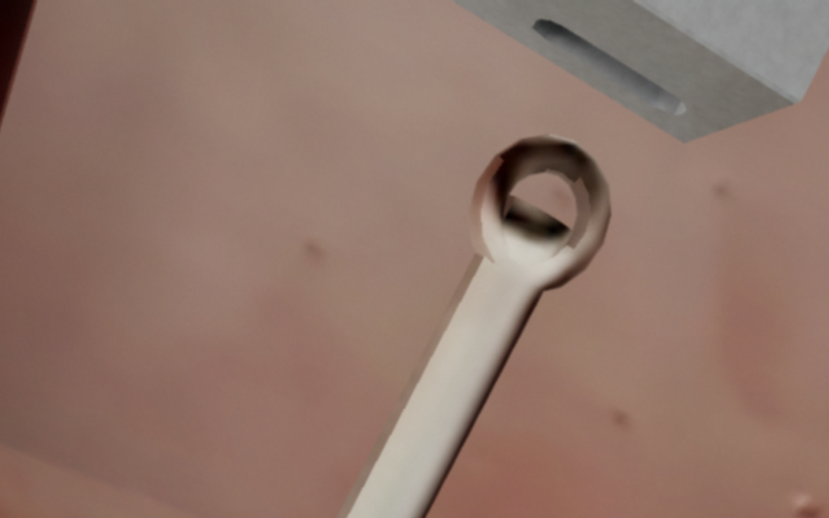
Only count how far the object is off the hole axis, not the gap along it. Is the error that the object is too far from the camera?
Yes
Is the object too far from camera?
Yes
